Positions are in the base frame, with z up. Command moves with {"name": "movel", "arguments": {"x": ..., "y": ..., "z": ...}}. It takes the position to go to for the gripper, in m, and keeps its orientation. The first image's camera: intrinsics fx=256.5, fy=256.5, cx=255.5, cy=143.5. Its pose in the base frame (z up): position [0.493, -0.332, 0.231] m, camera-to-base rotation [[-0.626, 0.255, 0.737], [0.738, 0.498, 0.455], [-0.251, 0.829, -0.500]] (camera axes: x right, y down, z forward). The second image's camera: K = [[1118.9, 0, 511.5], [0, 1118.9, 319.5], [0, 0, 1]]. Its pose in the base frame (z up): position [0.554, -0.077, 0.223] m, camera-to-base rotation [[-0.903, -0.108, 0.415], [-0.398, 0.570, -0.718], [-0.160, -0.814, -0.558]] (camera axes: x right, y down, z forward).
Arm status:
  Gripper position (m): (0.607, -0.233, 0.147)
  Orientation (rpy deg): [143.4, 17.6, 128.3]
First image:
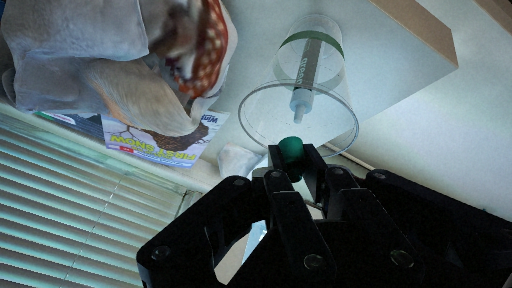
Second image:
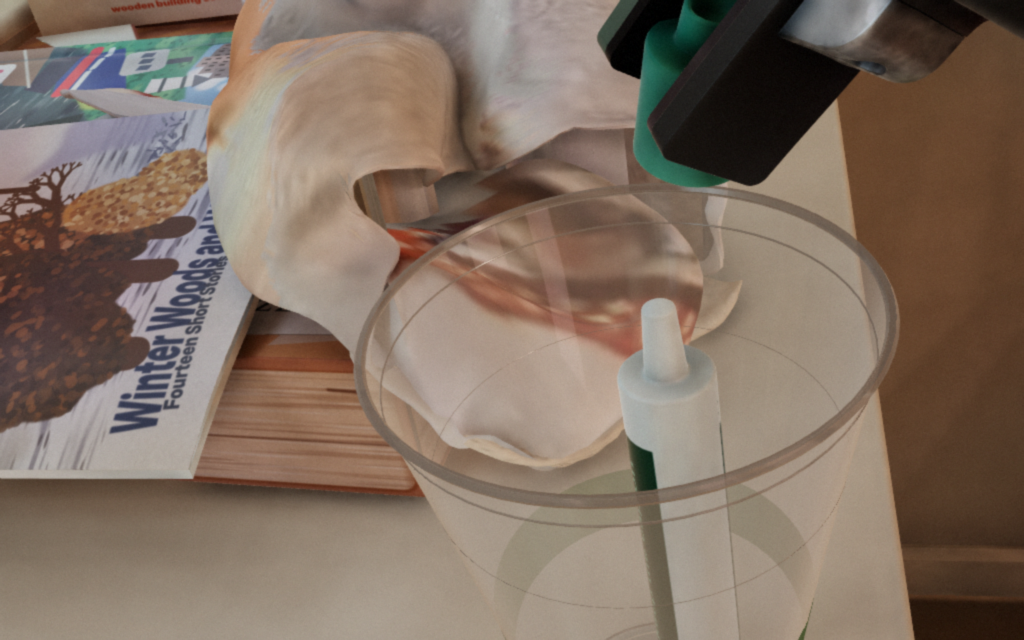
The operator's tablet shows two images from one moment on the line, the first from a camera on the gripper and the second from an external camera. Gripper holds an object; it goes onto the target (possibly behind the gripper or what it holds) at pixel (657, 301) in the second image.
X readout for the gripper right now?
0.607 m
